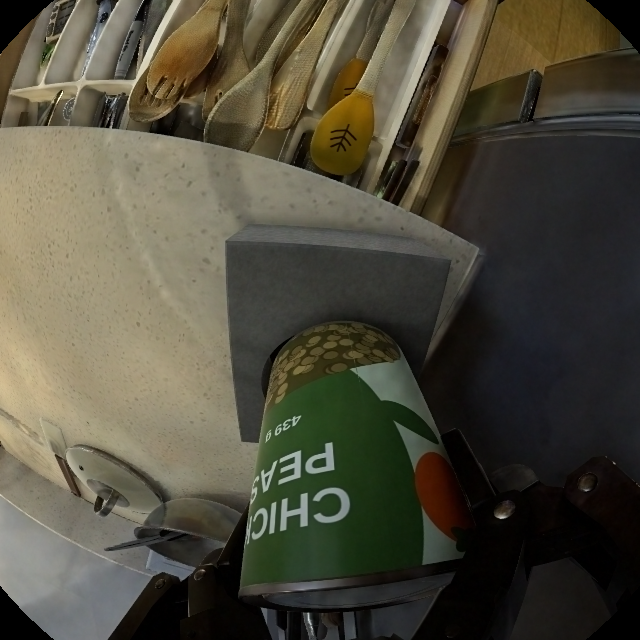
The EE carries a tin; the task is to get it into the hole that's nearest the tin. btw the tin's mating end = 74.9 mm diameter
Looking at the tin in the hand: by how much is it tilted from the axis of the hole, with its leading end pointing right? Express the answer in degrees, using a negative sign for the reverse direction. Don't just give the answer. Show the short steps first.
Leading end at (339, 380)
50 mm back along its center line: (349, 455)
If it were straight, that would be at (351, 454)
The difference has a component of 2.8 px left
At about 2.41 px/mm, that's 2.8 / 2.41 = 1.2 mm
Its back end leans asin(1.2 / 50) = 1° that way, so its leading end points right
Answer: 1
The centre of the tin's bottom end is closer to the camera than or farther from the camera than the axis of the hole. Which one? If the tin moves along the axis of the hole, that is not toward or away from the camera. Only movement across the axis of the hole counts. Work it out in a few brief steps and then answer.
Leading end at (339, 380), hole at (328, 386)
Gap along the axis ≈ 2.6 mm
Pushed straight in, it lands at (339, 377)
Its miss has a component of 6.7 px closer to the camera
Scale that way ≈ 1.37 px/mm
Offset = 6.7 / 1.37 = 4.9 mm
Answer: closer
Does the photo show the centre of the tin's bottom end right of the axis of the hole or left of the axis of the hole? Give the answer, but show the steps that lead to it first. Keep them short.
Leading end at (339, 380), hole at (328, 386)
Gap along the axis ≈ 2.6 mm
Pushed straight in, it lands at (339, 377)
Its miss has a component of 11.4 px right
Scale that way ≈ 1.79 px/mm
Offset = 11.4 / 1.79 = 6.4 mm
Answer: right
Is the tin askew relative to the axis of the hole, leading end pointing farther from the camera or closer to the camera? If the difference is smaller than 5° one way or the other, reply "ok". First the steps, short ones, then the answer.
Leading end at (339, 380)
50 mm back along its center line: (349, 455)
If it were straight, that would be at (351, 454)
The difference has a component of 0.6 px farther from the camera
At about 1.36 px/mm, that's 0.6 / 1.36 = 0.4 mm
Its back end leans asin(0.4 / 50) = 0° that way
Answer: ok
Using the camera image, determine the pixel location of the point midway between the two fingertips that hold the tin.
(355, 477)
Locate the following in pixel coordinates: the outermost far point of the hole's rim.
(335, 429)
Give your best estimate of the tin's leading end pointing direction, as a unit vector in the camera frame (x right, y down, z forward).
[-0.03, -0.46, 0.89]
